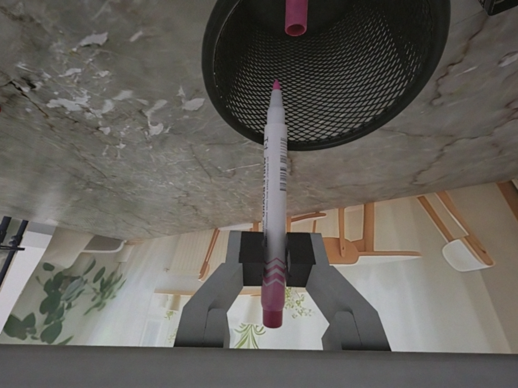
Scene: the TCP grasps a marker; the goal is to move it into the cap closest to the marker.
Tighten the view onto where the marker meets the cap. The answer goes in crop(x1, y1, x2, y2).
crop(150, 0, 360, 210)
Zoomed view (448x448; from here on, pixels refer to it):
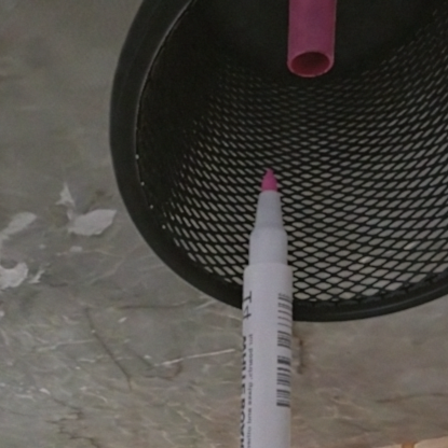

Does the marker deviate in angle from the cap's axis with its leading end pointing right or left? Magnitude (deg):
1 degree left

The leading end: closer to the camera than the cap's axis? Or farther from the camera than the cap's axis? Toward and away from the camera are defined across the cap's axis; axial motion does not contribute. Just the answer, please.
Closer

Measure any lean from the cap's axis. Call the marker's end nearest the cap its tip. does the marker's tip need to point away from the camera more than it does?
no

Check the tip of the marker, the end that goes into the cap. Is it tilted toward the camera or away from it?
Away from it

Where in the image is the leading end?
(269, 170)

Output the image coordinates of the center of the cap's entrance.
(310, 63)

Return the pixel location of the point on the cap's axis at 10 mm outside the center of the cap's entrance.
(308, 107)

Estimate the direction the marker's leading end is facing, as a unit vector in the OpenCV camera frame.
[0.02, -0.99, 0.11]

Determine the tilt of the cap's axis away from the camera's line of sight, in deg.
60

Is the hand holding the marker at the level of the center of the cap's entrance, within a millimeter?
No

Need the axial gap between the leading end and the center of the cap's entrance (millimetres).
28

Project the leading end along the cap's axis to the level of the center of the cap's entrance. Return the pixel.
(274, 43)
